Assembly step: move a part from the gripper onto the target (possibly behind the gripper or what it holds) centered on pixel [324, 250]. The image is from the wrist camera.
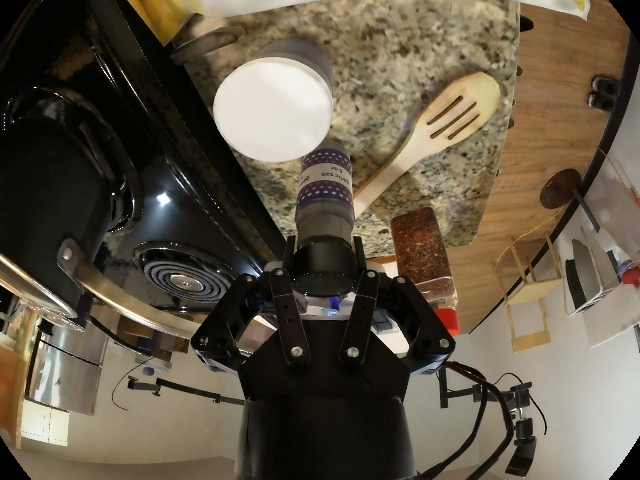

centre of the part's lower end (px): (325, 259)
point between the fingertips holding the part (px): (324, 244)
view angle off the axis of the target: 57°
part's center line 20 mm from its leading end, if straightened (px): (324, 285)
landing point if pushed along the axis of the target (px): (325, 252)
